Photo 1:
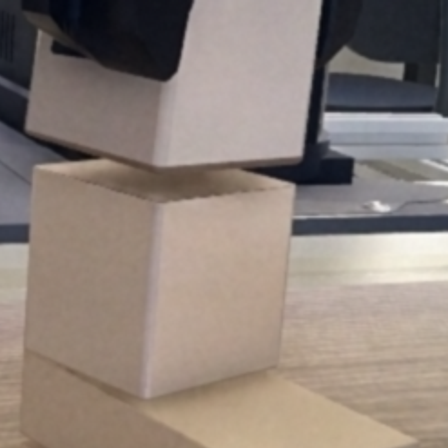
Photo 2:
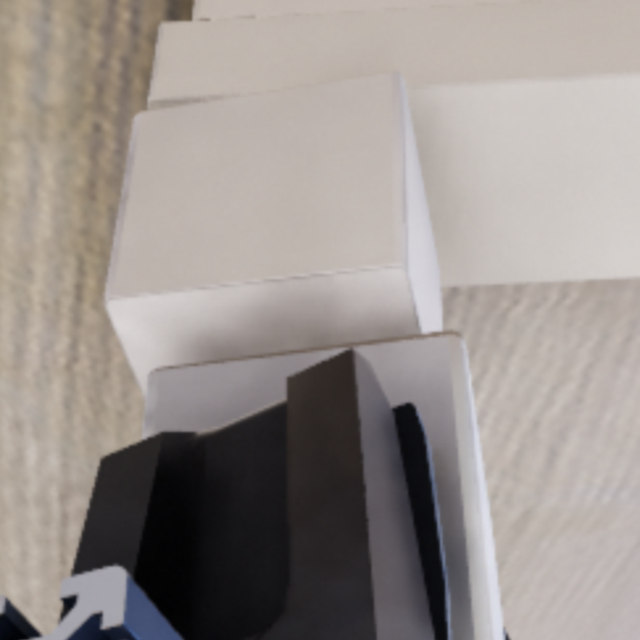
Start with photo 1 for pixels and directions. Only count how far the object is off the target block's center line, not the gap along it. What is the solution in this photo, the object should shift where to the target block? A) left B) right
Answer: B
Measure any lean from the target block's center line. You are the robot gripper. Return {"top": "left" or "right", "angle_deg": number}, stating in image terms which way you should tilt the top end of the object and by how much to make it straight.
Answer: {"top": "left", "angle_deg": 2}
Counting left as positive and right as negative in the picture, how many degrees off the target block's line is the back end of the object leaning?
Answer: -2°
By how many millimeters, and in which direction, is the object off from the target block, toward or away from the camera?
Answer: 5.4 mm toward the camera
